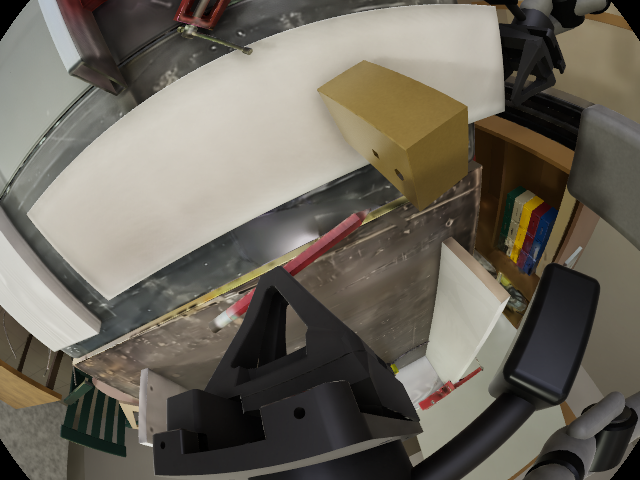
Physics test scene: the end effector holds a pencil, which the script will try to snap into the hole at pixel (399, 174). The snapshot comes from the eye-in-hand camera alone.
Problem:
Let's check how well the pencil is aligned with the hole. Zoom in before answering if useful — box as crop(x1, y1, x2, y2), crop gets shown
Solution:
crop(310, 140, 420, 250)
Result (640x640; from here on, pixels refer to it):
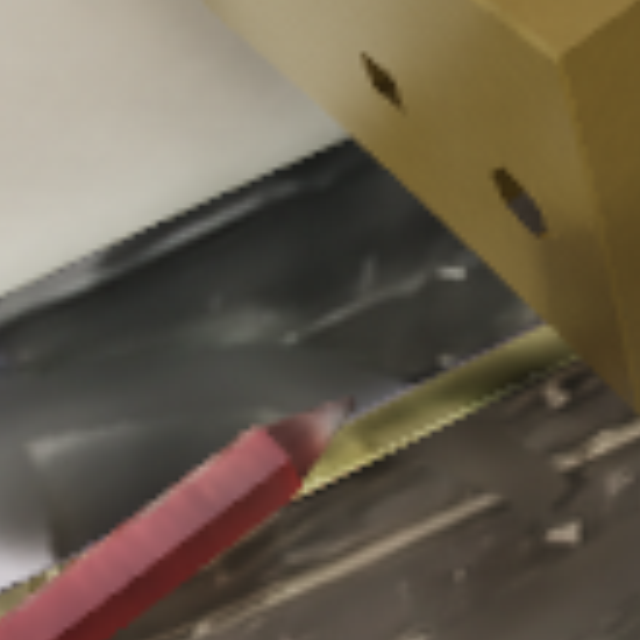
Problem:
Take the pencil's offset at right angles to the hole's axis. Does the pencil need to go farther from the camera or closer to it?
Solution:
Closer to the camera, by 9.6 mm.
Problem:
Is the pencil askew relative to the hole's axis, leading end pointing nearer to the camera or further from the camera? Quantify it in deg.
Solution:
further, 9°
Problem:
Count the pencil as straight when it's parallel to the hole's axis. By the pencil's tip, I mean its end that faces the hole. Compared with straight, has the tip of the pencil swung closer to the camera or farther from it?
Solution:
farther
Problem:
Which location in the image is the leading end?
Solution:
(356, 398)
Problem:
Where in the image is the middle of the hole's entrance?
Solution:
(520, 203)
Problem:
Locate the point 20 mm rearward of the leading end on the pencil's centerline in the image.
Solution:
(197, 518)
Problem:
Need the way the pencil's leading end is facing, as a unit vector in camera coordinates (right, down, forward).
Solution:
[0.80, -0.60, 0.03]
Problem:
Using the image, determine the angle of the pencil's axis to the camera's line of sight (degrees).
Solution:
75°
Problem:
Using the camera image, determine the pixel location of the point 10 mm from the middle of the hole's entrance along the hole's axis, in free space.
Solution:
(438, 263)
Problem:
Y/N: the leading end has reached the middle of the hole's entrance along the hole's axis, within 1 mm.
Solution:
no
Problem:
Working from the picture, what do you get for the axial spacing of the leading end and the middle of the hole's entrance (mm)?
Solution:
22.8 mm
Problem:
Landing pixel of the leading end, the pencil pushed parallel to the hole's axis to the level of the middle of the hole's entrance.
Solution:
(534, 265)
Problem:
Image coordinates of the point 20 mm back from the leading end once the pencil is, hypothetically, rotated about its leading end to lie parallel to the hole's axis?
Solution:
(194, 518)
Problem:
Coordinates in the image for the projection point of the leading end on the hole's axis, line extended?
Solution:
(330, 344)
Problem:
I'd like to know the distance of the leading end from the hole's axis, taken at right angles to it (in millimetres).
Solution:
11.1 mm
